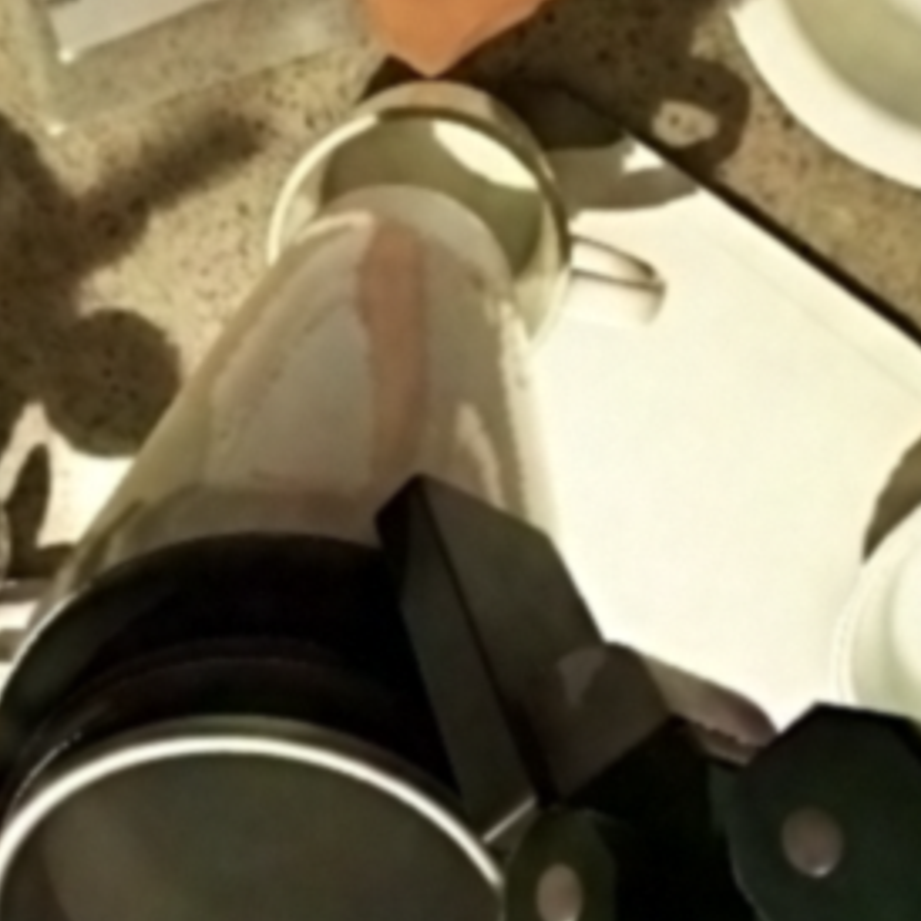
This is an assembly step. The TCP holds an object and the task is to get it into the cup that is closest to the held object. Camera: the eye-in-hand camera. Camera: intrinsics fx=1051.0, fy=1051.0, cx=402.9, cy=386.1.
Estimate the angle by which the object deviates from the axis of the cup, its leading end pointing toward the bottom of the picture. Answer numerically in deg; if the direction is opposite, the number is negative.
-1
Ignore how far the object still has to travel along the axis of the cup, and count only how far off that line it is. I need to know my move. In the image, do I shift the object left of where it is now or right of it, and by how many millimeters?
Right of it, 6 mm
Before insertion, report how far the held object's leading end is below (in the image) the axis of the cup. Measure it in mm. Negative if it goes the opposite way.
7
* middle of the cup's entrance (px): (418, 262)
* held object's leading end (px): (394, 304)
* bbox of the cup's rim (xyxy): [281, 119, 557, 393]
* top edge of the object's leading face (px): (394, 184)
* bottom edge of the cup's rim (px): (417, 394)
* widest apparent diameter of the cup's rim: 280 px
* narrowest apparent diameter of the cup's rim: 272 px
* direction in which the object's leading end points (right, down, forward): [0.05, -0.36, 0.93]
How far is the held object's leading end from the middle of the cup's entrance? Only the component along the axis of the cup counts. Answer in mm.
Can't tell exactly when looking along the axis: about 0 to 33 mm. A look from the side would help.
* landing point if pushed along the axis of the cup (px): (399, 285)
